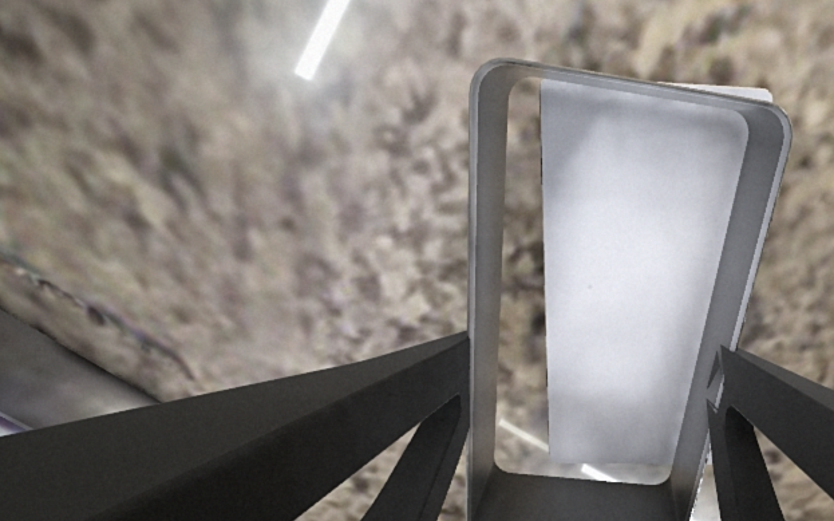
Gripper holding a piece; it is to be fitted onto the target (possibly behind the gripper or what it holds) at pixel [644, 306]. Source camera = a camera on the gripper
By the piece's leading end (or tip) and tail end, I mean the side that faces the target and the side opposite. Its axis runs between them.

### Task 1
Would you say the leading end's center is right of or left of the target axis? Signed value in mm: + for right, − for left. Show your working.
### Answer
Leading end at x=603, y=319, target at x=644, y=306
Gap along the axis ≈ 2.5 mm
Pushed straight on, it lands at x=604, y=314
Its miss has a component of 40.3 px left
Scale that way ≈ 3.97 px/mm
Offset = 40.3 / 3.97 = 10.2 mm
=> -10.2

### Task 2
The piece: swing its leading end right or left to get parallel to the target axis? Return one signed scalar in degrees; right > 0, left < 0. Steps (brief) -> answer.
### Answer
Leading end at x=603, y=319
20 mm back along its center line: x=601, y=360
If it were straight, that would be at x=601, y=360
The difference has a component of 0.3 px left
At about 4.9 px/mm, that's 0.3 / 4.9 = 0.1 mm
Its tail end leans asin(0.1 / 20) = 0° that way
=> 0

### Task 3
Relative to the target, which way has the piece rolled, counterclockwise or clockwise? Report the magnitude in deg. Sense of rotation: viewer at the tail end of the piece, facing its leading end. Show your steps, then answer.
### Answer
Across its leading end, its midline runs from x=497, y=306 to x=706, y=331
Matched to the target, that would run from x=497, y=315 to x=707, y=322
So it's rolled about 5° clockwise
=> Clockwise, 5°

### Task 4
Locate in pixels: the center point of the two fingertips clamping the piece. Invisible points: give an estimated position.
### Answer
x=599, y=362

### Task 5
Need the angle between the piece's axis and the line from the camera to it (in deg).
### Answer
25°
